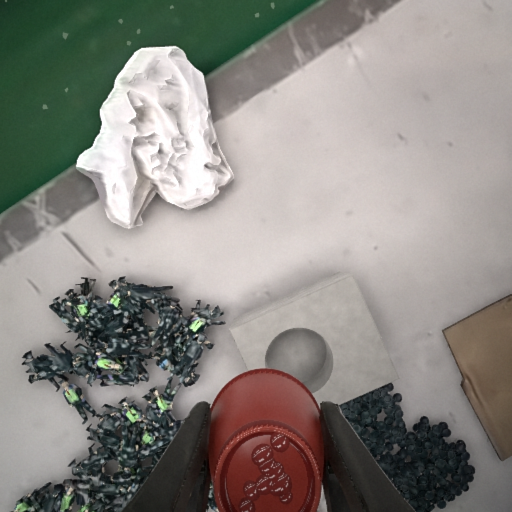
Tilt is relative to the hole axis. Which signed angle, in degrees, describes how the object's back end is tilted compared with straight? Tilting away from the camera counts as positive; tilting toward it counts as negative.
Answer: -10°

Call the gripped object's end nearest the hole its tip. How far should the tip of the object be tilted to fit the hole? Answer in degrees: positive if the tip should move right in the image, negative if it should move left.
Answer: +2°

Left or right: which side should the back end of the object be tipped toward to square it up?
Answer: Left

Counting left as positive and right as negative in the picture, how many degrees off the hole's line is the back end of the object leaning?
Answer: -2°

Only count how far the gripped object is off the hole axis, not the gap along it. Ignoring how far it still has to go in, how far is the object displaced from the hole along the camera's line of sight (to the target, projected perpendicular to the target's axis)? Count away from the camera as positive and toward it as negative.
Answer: -13.0 mm

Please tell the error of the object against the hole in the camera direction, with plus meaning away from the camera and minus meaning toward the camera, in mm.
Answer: -13.0 mm

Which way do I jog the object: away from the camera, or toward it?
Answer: away

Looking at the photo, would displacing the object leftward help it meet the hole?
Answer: No
